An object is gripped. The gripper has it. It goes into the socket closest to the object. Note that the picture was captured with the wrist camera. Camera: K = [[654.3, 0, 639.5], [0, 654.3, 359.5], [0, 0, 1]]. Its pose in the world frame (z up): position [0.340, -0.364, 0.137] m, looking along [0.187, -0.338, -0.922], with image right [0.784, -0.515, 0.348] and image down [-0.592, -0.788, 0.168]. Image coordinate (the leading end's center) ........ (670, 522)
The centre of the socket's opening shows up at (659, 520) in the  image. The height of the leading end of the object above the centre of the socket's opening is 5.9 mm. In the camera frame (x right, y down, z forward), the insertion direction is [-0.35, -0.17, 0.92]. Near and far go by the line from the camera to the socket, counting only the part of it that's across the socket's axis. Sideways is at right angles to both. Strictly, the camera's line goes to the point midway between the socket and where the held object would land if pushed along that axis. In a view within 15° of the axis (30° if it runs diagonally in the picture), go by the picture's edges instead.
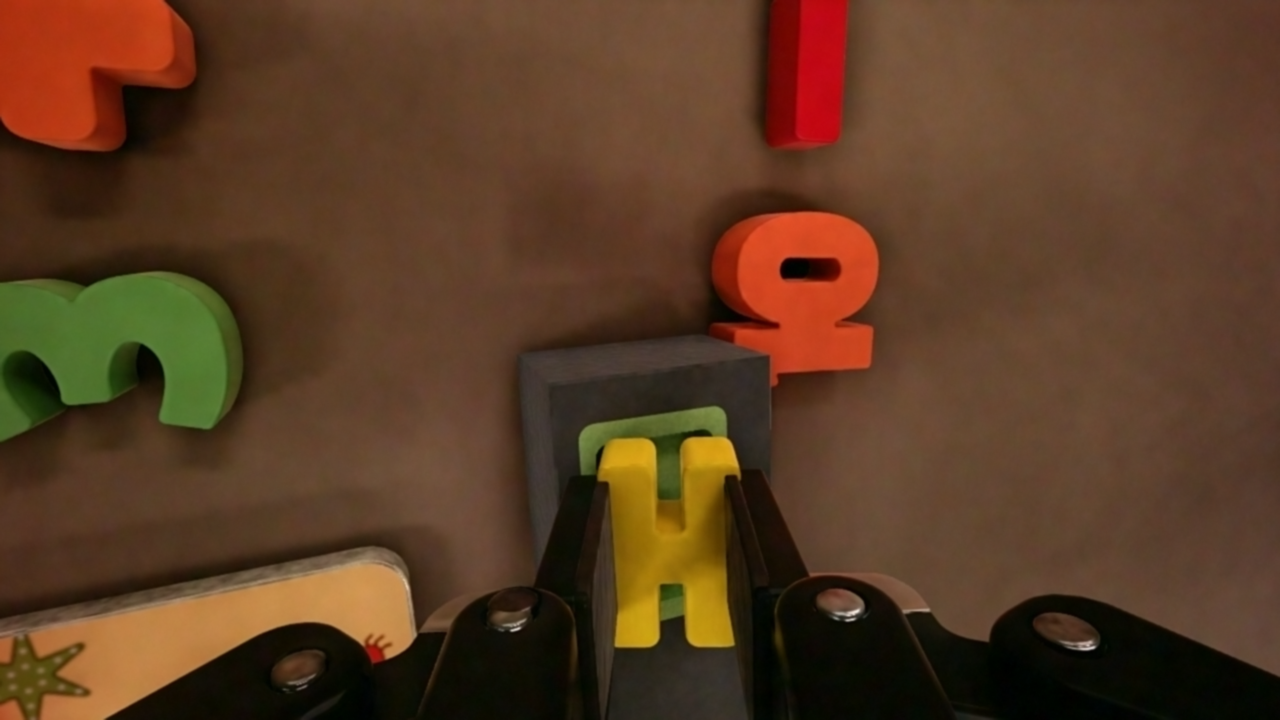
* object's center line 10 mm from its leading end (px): (670, 551)
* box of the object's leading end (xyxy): [603, 435, 733, 604]
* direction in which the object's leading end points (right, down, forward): [0.03, -0.21, 0.98]
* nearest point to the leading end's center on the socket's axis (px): (671, 533)
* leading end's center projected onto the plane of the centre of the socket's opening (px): (657, 510)

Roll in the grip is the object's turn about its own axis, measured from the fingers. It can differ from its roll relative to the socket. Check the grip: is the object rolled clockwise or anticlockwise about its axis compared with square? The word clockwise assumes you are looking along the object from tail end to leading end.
clockwise

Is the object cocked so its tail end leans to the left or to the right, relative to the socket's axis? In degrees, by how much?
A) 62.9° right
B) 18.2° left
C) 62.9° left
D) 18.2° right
B

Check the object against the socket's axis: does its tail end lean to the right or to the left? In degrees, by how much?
left, 18.2°

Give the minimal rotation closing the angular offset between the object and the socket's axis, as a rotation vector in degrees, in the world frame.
[11, 20, 0]

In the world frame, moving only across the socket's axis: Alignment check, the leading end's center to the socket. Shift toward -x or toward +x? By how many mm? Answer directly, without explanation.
-x, 0.9 mm

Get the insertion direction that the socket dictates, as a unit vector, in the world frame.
[0.00, 0.00, -1.00]

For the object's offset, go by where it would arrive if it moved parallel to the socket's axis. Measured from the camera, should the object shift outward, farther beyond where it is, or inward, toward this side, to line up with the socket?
Outward

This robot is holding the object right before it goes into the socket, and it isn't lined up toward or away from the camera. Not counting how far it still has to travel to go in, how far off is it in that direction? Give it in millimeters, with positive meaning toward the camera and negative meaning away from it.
+1.9 mm
